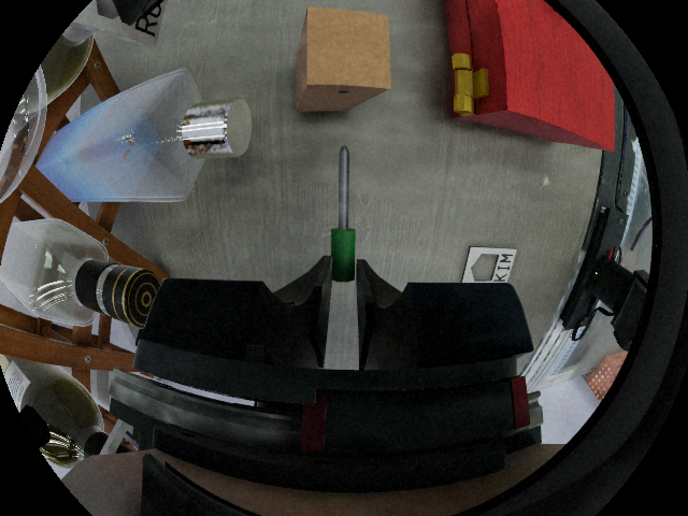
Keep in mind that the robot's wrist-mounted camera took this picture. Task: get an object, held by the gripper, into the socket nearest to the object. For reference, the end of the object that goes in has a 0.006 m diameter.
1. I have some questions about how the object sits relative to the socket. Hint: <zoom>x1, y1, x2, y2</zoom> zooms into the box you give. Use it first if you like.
<zoom>270, 80, 420, 230</zoom>
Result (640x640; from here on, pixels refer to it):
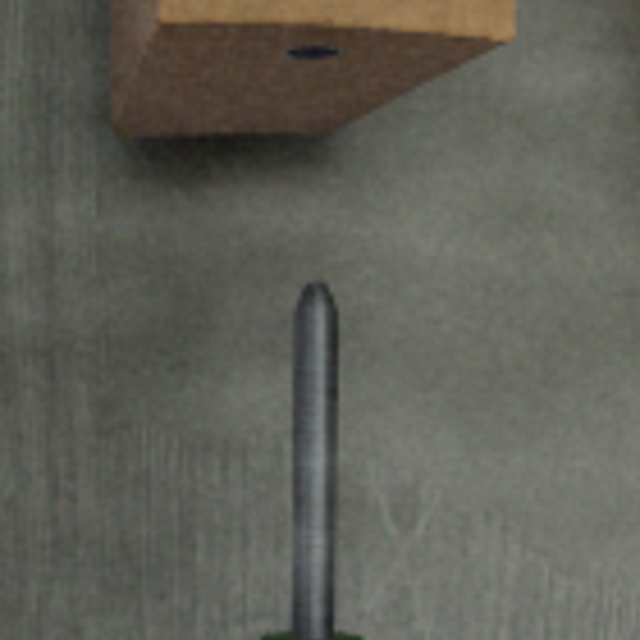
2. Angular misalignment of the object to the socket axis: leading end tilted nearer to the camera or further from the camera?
Further
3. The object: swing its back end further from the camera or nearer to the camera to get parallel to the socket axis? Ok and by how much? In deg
11° further
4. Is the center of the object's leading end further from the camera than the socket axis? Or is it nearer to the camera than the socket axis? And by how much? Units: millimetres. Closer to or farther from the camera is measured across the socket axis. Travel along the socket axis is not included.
Can't tell exactly from this view: somewhere between 7 mm nearer and 6 mm further. A closer look or another angle would help.
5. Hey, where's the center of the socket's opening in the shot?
[313, 53]
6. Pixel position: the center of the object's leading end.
[316, 283]
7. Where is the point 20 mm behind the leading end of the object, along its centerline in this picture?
[314, 429]
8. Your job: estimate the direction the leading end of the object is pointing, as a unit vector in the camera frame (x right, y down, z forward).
[0.01, -0.97, -0.25]
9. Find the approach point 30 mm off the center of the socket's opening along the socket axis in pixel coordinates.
[316, 267]
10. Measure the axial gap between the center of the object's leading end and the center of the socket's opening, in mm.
32
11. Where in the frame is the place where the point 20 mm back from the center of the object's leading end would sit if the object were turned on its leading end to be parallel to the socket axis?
[318, 428]
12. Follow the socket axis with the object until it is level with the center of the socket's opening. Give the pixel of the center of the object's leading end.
[313, 53]
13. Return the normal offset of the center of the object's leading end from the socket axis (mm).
0
